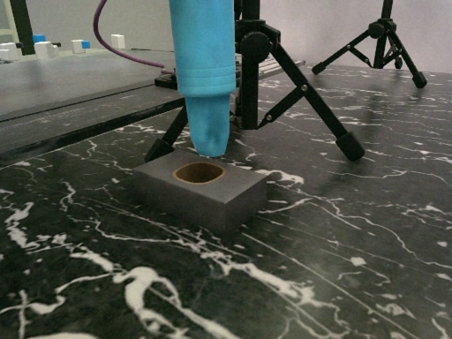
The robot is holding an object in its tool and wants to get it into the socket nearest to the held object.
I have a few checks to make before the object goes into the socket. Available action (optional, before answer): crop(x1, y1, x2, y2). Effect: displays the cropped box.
crop(70, 0, 280, 210)
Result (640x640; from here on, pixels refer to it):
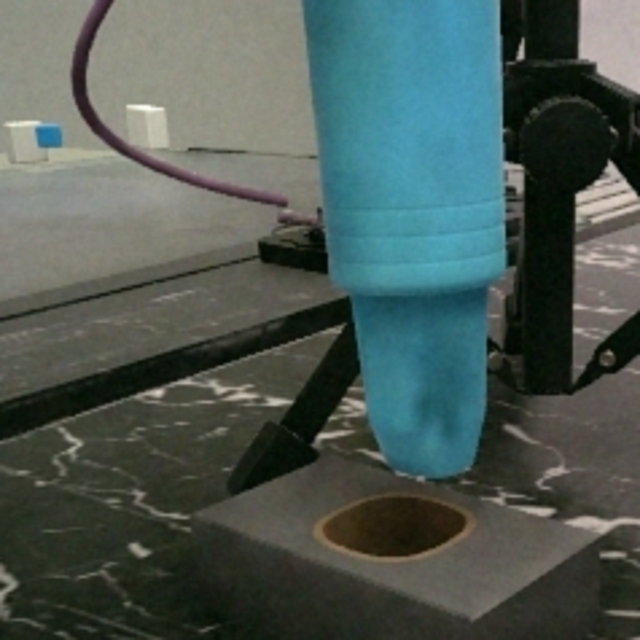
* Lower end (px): [430, 465]
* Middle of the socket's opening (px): [395, 525]
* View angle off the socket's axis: 65°
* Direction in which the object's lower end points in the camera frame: [0.04, 0.93, 0.37]
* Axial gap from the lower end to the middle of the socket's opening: 11.7 mm
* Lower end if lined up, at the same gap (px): [392, 469]
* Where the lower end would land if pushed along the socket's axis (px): [432, 520]
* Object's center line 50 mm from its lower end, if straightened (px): [422, 199]
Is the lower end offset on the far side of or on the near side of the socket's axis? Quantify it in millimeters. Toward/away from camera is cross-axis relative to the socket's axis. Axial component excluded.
Far side, 1.4 mm
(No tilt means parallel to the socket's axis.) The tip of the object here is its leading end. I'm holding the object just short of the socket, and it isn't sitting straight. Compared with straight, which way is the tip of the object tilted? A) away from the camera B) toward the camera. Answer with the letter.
B
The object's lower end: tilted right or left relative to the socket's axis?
Right
